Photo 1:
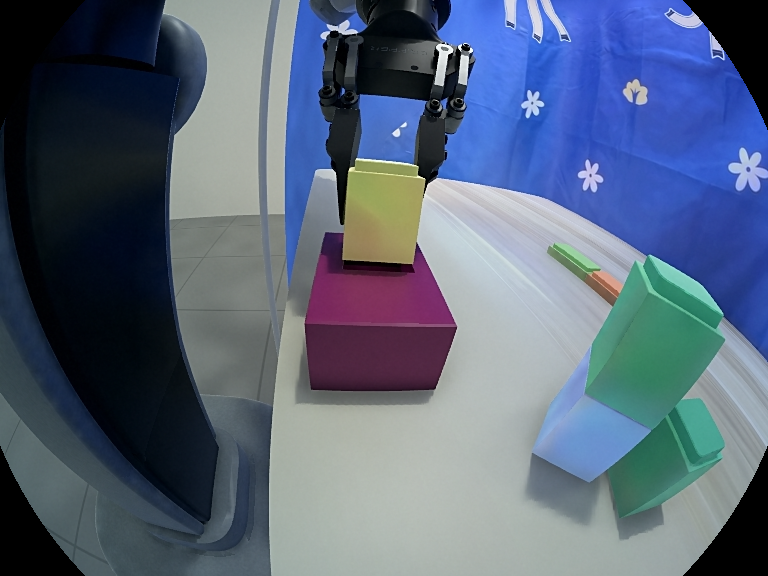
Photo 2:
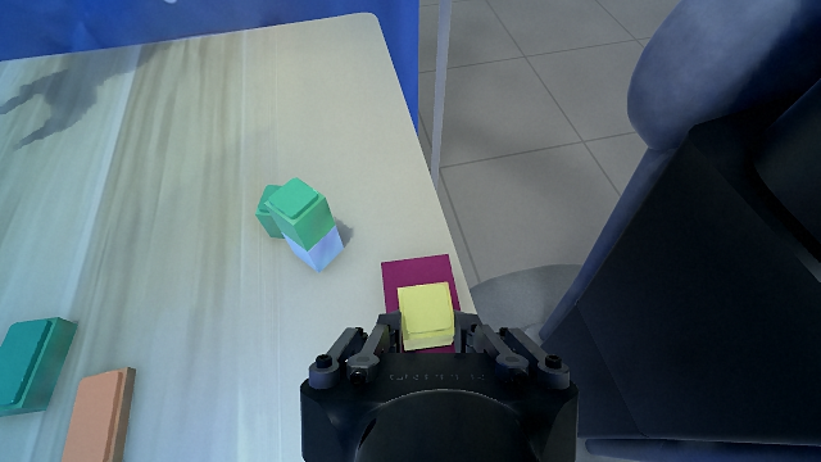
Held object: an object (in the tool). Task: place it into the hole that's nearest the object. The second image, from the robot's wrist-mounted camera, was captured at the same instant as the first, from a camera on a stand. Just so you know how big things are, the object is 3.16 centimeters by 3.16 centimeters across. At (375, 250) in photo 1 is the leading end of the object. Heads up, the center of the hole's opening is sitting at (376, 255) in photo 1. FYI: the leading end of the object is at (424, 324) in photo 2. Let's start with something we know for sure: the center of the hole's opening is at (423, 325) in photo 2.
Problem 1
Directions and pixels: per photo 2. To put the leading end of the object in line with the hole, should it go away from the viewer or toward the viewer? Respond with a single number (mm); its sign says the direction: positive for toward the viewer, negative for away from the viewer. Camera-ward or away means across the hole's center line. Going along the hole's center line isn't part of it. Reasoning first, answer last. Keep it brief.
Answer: Photo 2: bottom at (424, 324), hole at (423, 325)
Photo 1: bottom at (375, 250), hole at (376, 255)
Let g be the gap along the axis, d the offset away from photo 2's camera, and s the offset to the right in photo 2
s ≈ 0.7 mm
In photo 2 it looks 1.0 mm out along the axis: 0.29 g + 0.96 d = 1.0
In photo 1 it looks 2.5 mm out along the axis: 0.9 g - 0.43 d + 0.04 s = 2.5
Solving: g = 2.8 mm, d = 0.2 mm
So: 0.2
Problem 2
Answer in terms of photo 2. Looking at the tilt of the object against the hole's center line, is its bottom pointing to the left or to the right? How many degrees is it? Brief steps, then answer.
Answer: Bottom at (424, 324)
30 mm back along its center line: (425, 313)
If it were straight, that would be at (425, 309)
The difference has a component of 0.6 px to the right
At about 1.62 px/mm, that's 0.6 / 1.62 = 0.4 mm
Its rear end leans asin(0.4 / 30) = 1° that way, so its bottom points to the left
So: 1° left
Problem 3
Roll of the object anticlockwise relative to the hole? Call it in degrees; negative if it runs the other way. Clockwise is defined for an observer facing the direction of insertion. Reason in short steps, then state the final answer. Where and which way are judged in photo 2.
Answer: Across its bottom, its midline runs from (401, 327) to (447, 321)
Matched to the hole, that would run from (402, 327) to (447, 320)
So it's rolled about 1° clockwise
So: -1
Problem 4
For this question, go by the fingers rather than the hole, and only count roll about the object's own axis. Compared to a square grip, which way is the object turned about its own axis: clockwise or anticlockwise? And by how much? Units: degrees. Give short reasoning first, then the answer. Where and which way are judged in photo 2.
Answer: Across its bottom, its midline runs from (401, 327) to (447, 321)
Square in the fingers, that would run from (401, 324) to (447, 324)
So it's rolled about 7° anticlockwise
So: 7° anticlockwise
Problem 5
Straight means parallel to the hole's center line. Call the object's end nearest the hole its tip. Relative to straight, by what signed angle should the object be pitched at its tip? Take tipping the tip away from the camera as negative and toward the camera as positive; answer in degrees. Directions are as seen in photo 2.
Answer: +5°
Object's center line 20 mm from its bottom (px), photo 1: (379, 210)
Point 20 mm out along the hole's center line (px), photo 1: (380, 216)
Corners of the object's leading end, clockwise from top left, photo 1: (344, 238), (402, 242), (413, 264), (342, 260)
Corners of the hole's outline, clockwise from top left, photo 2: (397, 306), (442, 300), (451, 345), (403, 352)
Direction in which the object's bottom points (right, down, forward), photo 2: [0.01, 0.46, 0.89]
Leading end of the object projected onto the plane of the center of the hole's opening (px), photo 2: (424, 325)
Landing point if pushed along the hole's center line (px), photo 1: (375, 255)
